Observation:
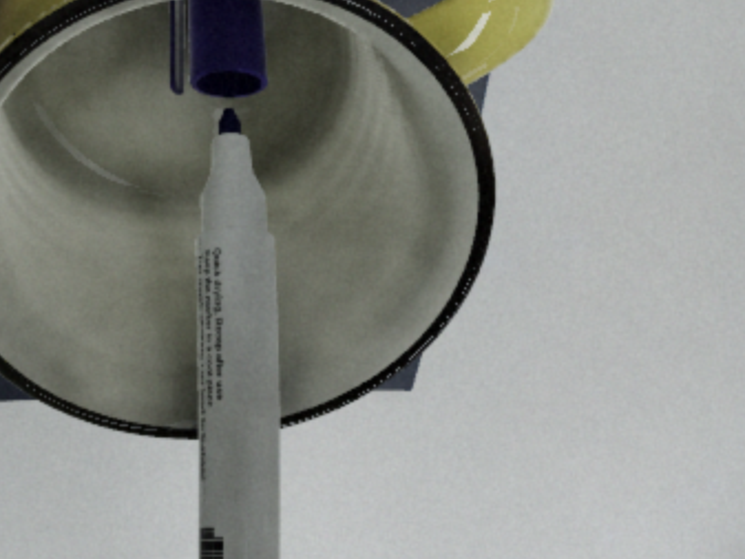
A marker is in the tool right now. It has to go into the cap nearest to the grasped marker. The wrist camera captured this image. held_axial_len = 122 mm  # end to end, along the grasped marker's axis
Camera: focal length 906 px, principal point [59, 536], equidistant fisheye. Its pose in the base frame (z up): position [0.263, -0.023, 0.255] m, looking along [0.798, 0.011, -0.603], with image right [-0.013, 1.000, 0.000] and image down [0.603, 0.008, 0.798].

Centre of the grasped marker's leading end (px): [228, 108]
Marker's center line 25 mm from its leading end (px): [234, 222]
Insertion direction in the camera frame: [0.01, -1.00, -0.09]
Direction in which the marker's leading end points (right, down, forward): [0.01, -1.00, 0.02]
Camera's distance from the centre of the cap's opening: 19.0 cm
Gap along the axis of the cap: 6.1 mm
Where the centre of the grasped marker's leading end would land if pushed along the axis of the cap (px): [227, 80]
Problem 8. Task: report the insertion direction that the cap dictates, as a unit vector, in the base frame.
[-0.67, 0.00, -0.74]
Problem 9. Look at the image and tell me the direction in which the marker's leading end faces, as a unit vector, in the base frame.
[-0.58, 0.00, -0.81]
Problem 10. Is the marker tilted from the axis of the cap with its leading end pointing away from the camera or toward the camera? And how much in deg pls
Away, 6 deg
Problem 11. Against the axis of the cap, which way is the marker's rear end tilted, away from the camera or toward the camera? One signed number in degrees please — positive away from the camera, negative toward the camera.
-6
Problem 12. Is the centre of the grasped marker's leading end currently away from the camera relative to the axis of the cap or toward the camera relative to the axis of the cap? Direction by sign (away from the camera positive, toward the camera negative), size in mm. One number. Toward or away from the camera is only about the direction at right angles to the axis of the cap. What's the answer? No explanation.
-1.9
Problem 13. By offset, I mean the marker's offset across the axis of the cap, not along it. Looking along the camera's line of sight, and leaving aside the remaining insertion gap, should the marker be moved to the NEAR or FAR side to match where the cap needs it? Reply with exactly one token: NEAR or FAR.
FAR
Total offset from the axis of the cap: 1.9 mm
